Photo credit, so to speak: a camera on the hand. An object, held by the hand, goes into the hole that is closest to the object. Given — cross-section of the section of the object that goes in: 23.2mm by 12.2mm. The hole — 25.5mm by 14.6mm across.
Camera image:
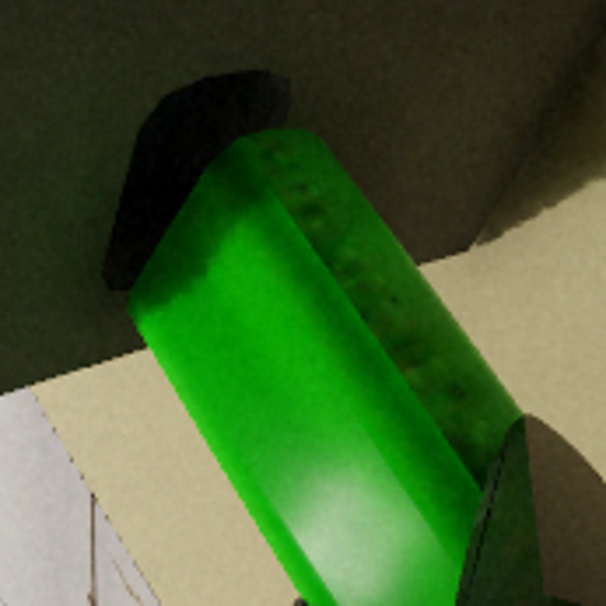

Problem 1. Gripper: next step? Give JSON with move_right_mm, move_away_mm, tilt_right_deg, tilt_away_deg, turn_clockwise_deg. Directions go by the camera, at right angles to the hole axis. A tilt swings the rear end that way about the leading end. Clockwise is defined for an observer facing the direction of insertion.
{"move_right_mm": 0.0, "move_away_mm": -2.2, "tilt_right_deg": 1, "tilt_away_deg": -3, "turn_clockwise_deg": -13}
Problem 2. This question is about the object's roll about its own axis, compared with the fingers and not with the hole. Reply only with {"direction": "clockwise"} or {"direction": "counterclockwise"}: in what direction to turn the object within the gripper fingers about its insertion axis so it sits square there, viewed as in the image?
{"direction": "clockwise"}
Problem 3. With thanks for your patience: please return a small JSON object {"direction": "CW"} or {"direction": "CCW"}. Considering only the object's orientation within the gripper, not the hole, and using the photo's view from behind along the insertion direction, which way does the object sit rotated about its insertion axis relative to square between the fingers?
{"direction": "CCW"}
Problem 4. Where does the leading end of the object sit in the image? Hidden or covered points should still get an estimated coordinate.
[220, 226]
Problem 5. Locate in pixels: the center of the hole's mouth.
[193, 188]
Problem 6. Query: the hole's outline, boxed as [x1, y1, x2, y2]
[100, 71, 292, 291]
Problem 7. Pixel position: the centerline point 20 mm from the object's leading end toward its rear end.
[346, 413]
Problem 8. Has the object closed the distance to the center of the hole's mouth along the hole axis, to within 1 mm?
no
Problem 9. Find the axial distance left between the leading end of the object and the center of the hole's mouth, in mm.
3.3
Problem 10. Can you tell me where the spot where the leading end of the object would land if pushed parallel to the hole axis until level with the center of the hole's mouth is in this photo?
[201, 199]
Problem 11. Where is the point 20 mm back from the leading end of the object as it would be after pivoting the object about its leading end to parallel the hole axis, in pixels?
[347, 408]
